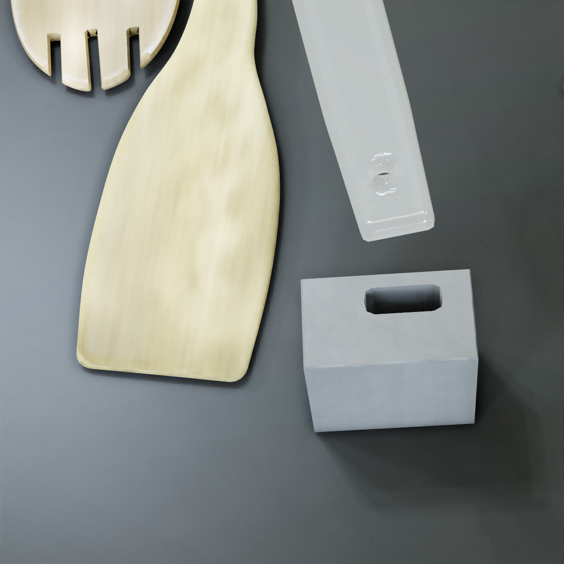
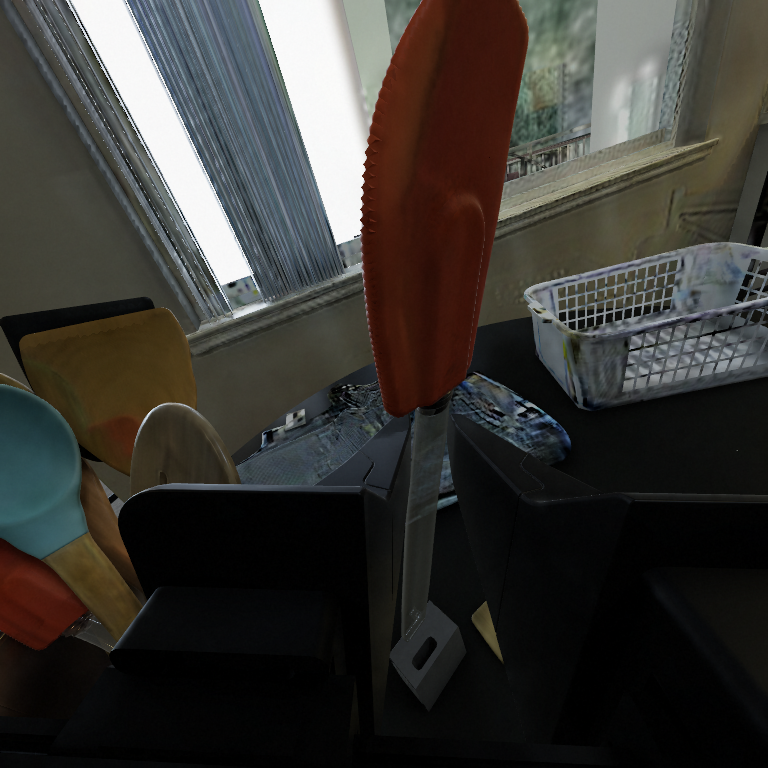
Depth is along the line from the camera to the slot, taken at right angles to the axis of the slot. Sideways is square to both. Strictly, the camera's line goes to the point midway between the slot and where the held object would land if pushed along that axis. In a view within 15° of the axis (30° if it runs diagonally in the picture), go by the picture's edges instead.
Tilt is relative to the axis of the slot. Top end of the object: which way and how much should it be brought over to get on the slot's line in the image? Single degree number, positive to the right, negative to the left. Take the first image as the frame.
9°
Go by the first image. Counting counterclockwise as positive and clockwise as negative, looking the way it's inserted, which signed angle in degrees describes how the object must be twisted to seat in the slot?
-4°
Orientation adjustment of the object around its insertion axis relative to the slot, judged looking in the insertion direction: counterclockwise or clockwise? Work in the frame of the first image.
clockwise
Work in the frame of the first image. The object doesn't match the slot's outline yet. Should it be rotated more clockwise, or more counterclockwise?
It should be rotated more clockwise.
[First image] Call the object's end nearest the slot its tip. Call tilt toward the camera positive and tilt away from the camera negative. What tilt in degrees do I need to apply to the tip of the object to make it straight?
-11°
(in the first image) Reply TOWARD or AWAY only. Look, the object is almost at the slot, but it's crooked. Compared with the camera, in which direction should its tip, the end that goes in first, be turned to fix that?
AWAY
